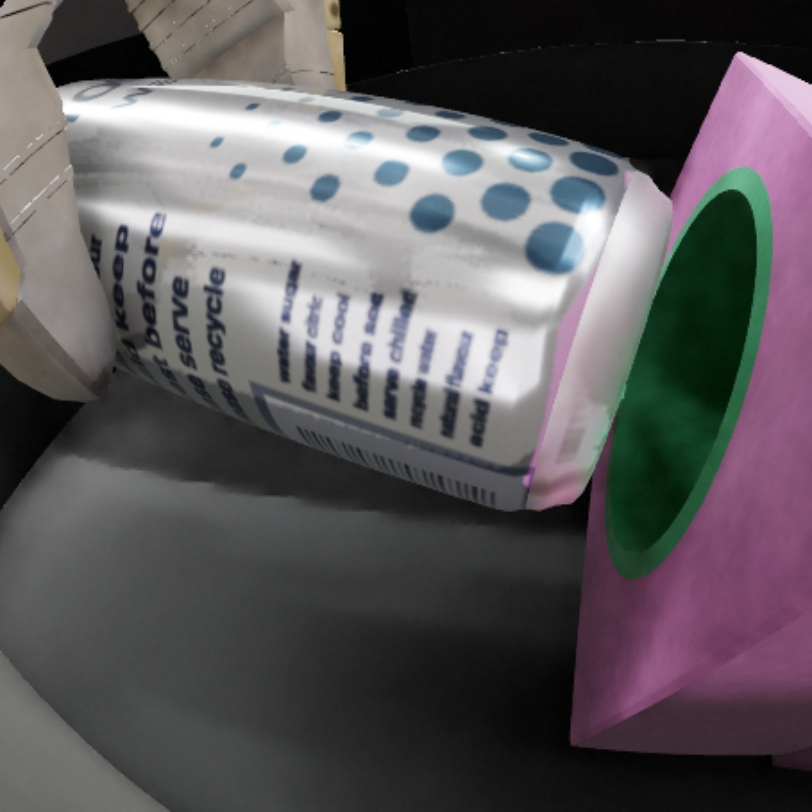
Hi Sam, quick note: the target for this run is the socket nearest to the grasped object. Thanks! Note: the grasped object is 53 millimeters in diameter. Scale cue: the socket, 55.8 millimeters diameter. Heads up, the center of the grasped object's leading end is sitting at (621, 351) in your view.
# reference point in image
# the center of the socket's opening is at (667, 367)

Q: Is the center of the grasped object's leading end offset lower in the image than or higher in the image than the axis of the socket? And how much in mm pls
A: 0 mm

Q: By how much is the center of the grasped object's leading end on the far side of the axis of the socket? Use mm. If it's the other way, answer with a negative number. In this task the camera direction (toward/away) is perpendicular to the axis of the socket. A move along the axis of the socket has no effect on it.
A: -1

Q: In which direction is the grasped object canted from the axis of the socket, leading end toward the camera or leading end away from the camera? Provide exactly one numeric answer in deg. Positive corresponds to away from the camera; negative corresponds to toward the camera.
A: -5

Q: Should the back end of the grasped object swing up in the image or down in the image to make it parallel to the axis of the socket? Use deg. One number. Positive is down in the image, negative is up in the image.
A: +2

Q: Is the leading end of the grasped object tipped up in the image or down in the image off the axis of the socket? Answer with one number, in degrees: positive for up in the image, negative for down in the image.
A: -2

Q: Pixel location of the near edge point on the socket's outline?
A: (733, 387)

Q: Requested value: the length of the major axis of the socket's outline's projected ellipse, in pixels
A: 378 px

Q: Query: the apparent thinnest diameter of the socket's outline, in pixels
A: 104 px

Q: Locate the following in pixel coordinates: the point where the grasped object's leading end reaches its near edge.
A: (637, 355)

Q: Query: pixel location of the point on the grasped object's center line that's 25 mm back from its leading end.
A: (458, 301)

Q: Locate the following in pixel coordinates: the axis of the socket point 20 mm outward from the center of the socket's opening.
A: (536, 330)

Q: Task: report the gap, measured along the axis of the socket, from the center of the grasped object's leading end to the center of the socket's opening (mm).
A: 7 mm

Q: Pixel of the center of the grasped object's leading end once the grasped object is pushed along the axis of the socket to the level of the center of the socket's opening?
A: (668, 365)

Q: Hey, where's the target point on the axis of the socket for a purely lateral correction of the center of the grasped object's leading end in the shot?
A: (619, 353)
